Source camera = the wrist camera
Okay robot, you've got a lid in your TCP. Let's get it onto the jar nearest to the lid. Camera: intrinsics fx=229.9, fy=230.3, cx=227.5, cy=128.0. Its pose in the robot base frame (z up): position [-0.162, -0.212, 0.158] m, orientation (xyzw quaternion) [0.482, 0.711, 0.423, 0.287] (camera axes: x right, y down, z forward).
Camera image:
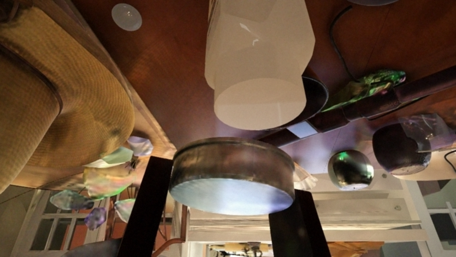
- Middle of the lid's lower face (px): (232, 167)
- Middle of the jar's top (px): (258, 108)
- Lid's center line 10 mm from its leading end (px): (230, 194)
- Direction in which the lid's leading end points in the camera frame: [0.08, -0.84, 0.54]
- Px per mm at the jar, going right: 2.4
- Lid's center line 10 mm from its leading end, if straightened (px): (233, 195)
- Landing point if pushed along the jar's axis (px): (232, 109)
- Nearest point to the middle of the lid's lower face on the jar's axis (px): (263, 167)
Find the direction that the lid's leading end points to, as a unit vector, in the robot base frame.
[0.04, 0.10, -0.99]
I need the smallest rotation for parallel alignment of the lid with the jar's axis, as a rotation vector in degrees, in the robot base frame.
[-6, 2, 0]
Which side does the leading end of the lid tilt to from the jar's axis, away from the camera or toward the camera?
Away
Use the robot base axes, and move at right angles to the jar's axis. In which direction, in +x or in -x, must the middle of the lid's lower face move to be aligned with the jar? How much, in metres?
0.0046 m -x
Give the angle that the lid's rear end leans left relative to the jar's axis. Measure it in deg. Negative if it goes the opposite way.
+4
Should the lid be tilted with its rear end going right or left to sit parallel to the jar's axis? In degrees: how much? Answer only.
4° right
